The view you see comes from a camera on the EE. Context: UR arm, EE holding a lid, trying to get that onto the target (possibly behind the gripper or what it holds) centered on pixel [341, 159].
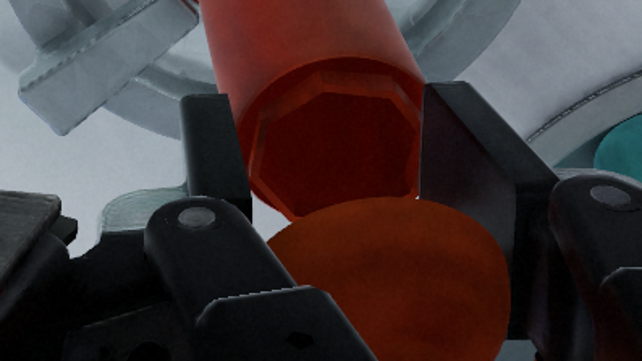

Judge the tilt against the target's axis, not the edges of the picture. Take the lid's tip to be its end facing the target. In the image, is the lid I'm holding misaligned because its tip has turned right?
No

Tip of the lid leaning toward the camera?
Yes

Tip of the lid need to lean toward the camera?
No

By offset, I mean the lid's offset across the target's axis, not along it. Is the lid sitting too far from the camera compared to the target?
No

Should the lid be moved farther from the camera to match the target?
Yes

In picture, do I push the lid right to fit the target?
Yes

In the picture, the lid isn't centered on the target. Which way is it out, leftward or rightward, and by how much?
Leftward, 0.6 mm

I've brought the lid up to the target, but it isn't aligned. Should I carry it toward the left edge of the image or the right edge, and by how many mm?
The right edge, 0.6 mm
